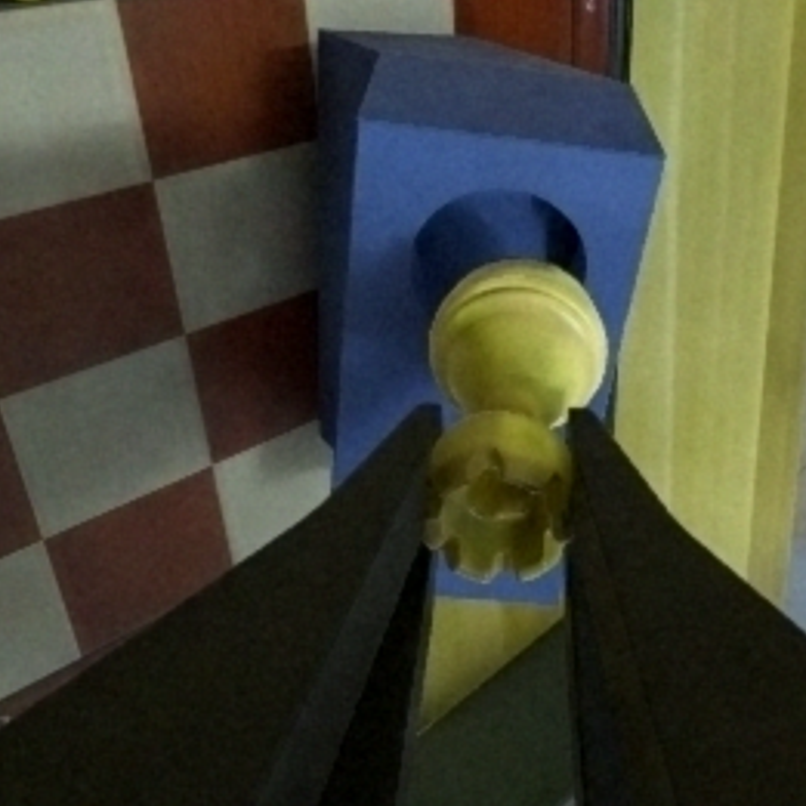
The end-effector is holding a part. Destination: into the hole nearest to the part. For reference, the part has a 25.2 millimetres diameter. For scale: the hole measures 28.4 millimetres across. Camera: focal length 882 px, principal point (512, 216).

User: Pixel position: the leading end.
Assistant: (520, 326)

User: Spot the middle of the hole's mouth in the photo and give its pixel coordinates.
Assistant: (498, 269)

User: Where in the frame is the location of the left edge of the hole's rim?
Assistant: (409, 274)

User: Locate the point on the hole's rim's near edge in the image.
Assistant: (493, 188)

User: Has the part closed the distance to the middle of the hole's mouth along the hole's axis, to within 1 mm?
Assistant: no

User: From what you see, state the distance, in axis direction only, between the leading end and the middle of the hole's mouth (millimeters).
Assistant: 12

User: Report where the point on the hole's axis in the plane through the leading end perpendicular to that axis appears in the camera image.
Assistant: (499, 311)

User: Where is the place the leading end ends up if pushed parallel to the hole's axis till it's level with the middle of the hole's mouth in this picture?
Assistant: (517, 284)

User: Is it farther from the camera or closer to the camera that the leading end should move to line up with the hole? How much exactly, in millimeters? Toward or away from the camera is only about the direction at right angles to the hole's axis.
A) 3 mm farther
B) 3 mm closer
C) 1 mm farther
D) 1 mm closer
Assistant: B

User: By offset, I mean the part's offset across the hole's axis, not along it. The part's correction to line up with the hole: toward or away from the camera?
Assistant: Toward

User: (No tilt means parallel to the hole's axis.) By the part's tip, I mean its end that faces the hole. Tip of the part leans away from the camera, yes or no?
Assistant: Yes

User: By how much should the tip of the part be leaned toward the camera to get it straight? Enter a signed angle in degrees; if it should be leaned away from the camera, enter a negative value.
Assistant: 4°

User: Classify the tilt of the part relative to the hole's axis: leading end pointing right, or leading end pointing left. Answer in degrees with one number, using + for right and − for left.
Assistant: 6

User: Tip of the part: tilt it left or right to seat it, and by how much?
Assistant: Left by 6°

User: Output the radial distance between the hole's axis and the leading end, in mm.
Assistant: 4
